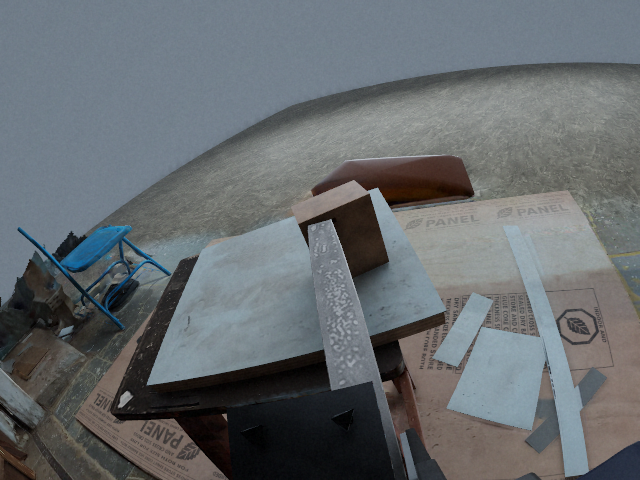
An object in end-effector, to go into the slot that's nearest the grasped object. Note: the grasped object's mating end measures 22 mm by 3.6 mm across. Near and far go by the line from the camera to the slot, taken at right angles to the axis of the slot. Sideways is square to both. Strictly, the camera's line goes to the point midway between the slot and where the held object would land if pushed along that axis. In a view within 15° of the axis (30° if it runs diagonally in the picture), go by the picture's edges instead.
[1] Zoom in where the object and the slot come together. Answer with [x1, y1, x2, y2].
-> [240, 180, 360, 300]
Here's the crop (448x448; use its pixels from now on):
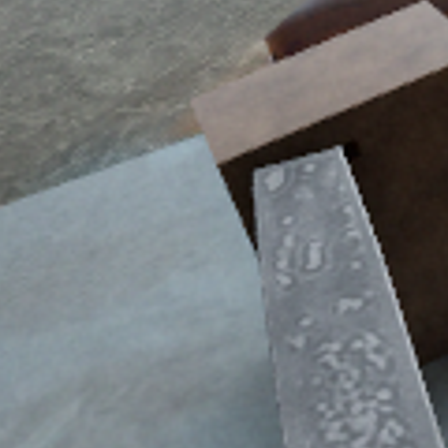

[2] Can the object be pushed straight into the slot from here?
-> No. Swing the object's tail end 11.1° to the right and 14.3° toward the viewer, pivoting on its leading end. Roll it 3.6° anticlockwise, as seen from its tail end. Shift the object 2 mm to the right and 4 mm away from the viewer. Then slide it straight in.

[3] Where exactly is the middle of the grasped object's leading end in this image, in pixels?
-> (297, 163)

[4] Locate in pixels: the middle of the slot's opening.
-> (311, 167)

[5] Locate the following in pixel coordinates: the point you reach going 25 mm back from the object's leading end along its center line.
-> (317, 248)

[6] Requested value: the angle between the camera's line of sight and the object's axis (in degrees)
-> 42.4°

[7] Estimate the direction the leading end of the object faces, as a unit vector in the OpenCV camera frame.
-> [-0.16, -0.69, 0.70]

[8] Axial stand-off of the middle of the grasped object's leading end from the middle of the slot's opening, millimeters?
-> 3 mm

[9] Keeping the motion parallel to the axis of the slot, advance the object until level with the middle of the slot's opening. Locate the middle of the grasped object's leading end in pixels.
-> (293, 157)

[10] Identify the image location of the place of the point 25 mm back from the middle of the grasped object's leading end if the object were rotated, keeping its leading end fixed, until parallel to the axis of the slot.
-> (326, 215)
